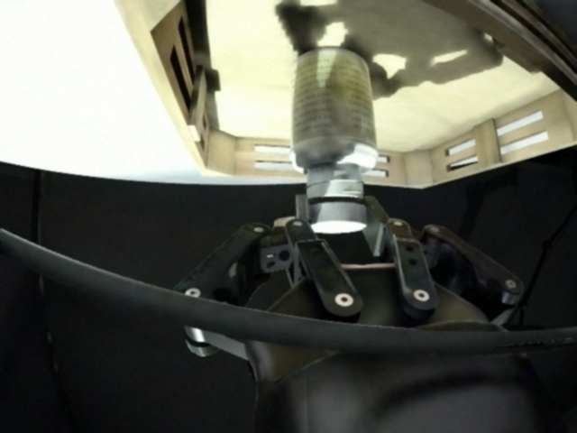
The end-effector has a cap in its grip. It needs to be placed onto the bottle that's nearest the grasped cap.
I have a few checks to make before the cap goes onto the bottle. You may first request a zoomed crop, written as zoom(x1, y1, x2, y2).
zoom(290, 160, 390, 260)
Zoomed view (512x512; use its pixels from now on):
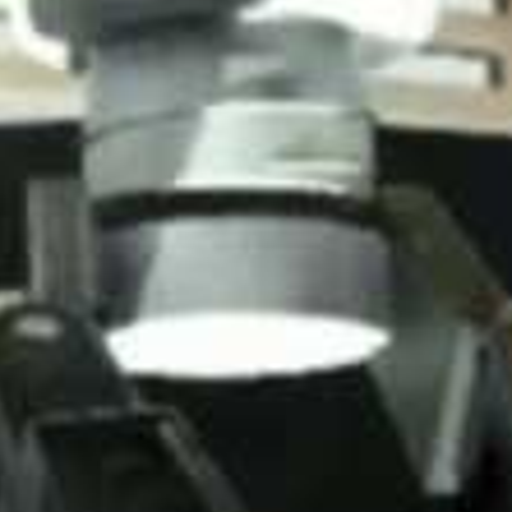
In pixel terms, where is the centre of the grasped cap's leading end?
[229, 258]
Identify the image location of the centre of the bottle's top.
[229, 206]
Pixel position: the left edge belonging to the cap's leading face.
[68, 263]
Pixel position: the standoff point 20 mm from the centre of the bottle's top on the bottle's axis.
[230, 373]
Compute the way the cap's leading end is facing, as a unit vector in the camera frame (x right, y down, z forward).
[0.01, -0.98, 0.22]
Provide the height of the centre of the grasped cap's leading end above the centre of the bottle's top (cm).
0.58
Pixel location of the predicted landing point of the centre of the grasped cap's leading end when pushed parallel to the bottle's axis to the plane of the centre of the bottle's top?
[228, 212]
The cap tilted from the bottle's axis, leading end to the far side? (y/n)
Yes
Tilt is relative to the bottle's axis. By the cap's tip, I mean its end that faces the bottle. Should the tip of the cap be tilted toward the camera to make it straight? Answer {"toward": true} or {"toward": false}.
{"toward": true}
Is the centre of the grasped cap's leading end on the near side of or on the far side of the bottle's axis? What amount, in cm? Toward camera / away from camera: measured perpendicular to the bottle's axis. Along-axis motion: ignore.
Hard to tell from this view: somewhere between 0.40 cm to the near side and 1.30 cm to the far side. A closer look or another angle would help.
